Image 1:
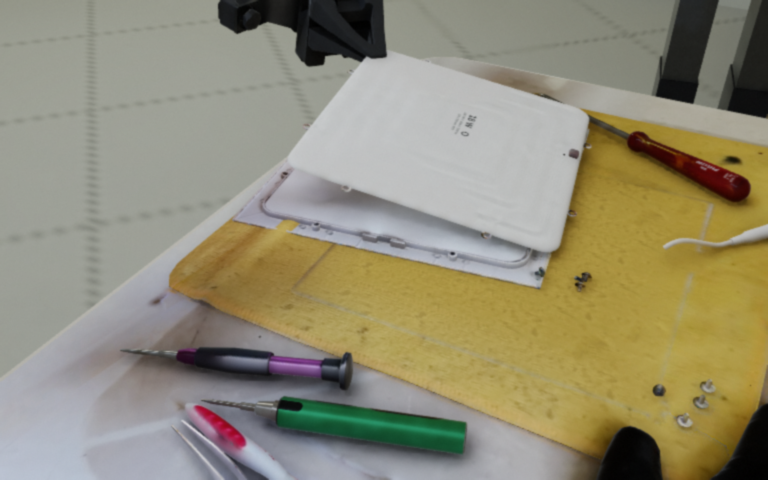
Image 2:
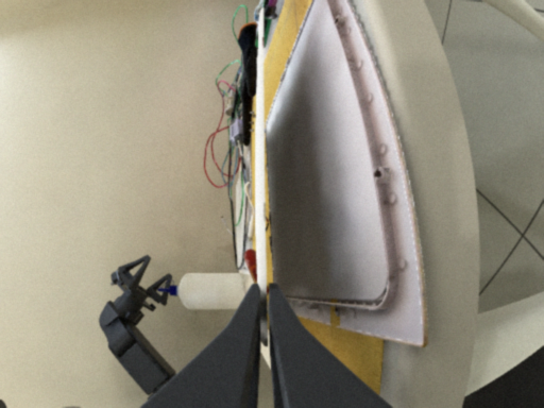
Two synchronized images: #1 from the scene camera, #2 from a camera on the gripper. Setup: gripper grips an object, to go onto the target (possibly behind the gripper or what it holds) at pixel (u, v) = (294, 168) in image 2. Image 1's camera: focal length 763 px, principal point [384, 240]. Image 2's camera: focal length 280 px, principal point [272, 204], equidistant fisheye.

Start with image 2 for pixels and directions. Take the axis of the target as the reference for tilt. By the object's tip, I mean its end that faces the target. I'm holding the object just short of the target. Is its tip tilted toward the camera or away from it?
Toward the camera.
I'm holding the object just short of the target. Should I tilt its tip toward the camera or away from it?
Away from the camera.
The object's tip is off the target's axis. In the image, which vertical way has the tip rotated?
Up
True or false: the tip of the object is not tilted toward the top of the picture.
False
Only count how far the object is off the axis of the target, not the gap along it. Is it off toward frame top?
No
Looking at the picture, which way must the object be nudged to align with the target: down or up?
Up
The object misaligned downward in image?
Yes
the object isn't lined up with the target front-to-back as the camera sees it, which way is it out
back, away from the camera
